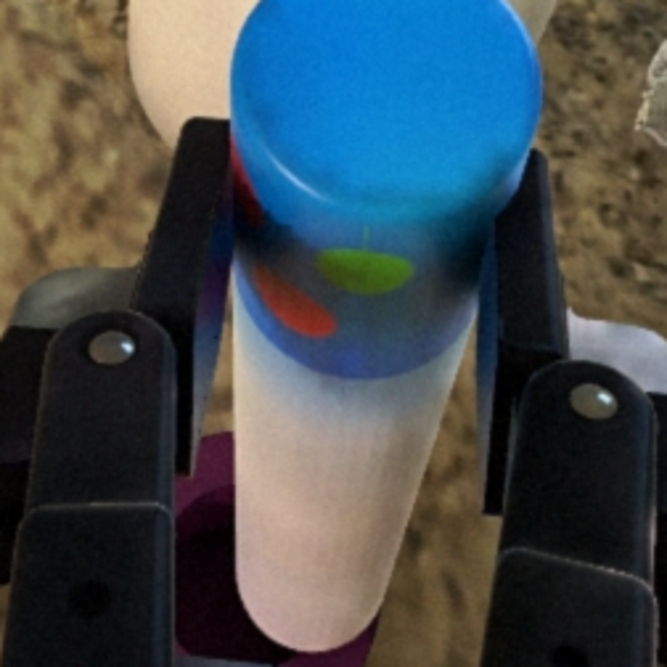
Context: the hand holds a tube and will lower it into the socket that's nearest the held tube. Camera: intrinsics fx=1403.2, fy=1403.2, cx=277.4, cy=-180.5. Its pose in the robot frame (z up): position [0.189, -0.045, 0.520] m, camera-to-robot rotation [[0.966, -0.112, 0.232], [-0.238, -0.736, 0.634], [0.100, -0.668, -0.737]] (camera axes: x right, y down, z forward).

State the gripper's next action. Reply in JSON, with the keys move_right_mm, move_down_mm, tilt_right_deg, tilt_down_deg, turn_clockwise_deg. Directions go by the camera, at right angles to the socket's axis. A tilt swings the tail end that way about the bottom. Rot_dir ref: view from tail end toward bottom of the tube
{"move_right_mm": -14.8, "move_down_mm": 0.0, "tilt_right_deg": 6, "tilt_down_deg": -2, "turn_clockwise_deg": 0}
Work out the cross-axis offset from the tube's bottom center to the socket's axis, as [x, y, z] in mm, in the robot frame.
[-14.4, 3.5, 0.0]
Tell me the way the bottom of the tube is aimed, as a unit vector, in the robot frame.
[0.10, 0.01, -0.99]
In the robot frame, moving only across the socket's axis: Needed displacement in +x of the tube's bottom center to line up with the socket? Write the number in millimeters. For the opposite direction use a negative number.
-14
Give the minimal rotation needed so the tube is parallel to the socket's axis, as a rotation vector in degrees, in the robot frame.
[0, 6, 0]
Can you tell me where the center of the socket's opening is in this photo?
(243, 574)
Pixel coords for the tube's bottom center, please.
(311, 566)
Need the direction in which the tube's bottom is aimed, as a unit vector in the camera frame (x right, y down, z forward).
[0.00, 0.65, 0.76]
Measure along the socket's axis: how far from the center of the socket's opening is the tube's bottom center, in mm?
Hard to tell when looking along the axis: probably 0 to 34 mm. A side view would help.
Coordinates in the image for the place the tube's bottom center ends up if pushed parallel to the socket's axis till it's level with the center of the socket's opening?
(307, 576)
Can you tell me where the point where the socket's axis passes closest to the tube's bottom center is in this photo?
(246, 565)
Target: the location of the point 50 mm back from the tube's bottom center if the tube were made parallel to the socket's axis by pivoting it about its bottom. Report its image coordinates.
(340, 498)
